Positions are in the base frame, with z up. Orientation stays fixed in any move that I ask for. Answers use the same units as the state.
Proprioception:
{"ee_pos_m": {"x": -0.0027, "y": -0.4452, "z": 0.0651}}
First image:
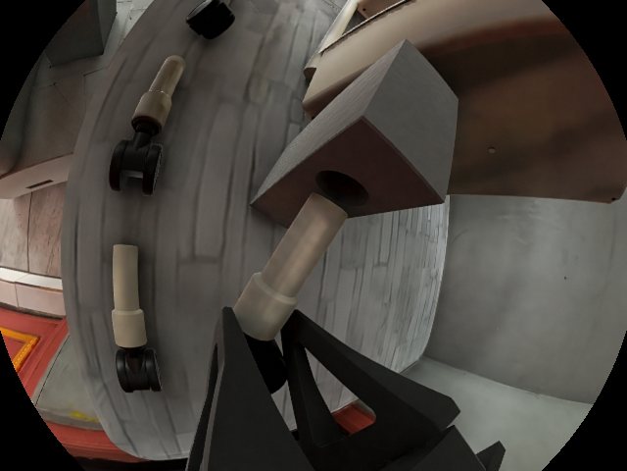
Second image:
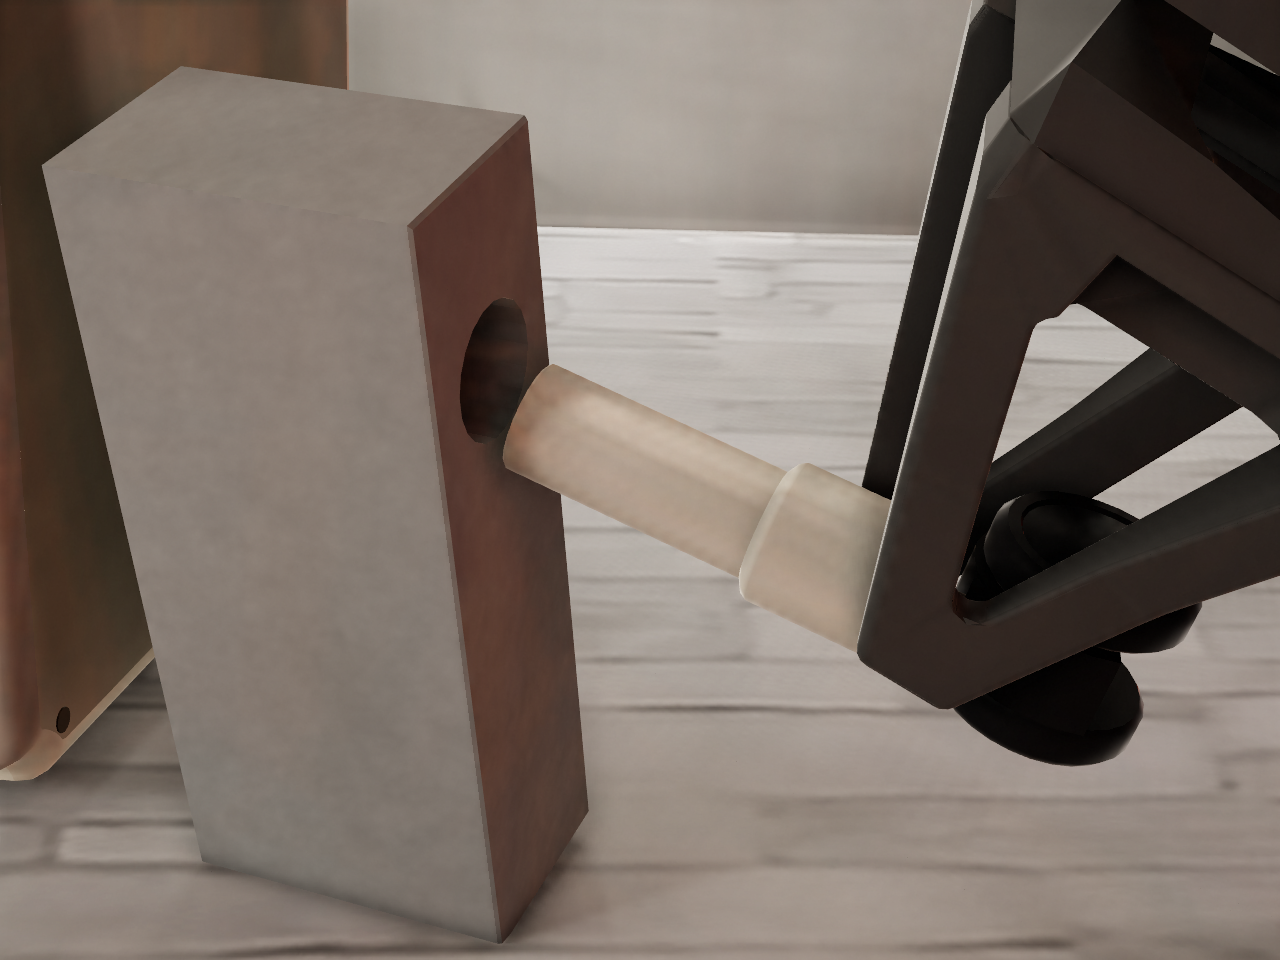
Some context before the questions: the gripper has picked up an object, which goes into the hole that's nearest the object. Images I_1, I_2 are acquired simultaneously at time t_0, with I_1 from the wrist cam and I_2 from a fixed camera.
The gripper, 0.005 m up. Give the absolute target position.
{"x": -0.0027, "y": -0.4452, "z": 0.0701}
